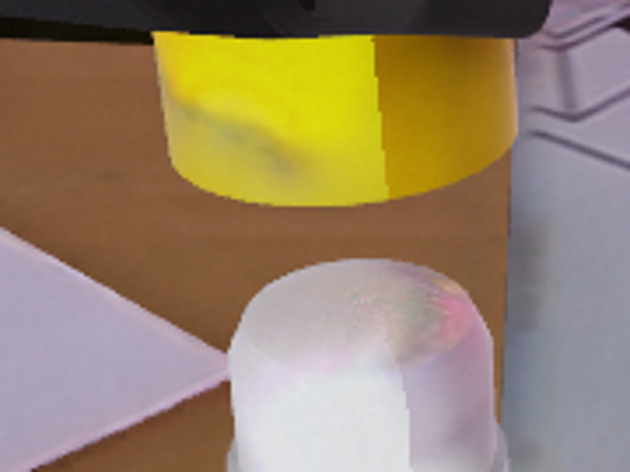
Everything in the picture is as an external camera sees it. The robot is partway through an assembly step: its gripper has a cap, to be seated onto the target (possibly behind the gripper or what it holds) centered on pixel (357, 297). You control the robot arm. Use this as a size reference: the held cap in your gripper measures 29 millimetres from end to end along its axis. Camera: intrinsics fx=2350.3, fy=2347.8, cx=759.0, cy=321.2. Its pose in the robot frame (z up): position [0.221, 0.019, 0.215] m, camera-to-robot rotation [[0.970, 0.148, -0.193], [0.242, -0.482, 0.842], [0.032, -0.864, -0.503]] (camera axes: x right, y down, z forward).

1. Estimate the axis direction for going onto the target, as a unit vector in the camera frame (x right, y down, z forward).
[-0.03, 0.86, 0.50]

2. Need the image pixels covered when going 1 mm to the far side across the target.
6.3

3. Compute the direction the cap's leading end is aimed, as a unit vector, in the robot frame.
[0.06, -0.04, -1.00]

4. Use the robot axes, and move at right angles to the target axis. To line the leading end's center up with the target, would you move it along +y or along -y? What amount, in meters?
0.0001 m +y

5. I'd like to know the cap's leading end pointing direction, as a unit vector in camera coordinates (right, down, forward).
[0.02, 0.89, 0.46]

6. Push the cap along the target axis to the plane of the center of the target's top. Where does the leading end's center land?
[355, 298]

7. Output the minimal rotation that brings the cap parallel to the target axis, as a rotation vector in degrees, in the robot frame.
[2, 3, 0]

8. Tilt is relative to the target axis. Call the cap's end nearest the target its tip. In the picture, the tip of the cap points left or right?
right

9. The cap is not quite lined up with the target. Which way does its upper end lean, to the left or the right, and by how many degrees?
To the left, 2°

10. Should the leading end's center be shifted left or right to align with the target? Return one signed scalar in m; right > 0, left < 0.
0.0002

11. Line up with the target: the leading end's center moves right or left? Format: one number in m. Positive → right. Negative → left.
0.0002

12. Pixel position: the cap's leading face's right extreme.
[518, 121]

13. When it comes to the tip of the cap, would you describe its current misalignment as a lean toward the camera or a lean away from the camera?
Toward

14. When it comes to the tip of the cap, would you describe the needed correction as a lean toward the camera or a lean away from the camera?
Away

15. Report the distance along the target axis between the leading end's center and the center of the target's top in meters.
0.0140 m

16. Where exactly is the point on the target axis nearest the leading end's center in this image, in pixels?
[347, 135]

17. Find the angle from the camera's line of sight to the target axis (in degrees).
60

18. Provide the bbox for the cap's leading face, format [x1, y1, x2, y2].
[170, 73, 517, 206]

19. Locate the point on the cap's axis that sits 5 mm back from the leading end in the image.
[339, 72]

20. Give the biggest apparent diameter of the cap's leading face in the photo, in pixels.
348

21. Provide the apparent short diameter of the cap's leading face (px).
130
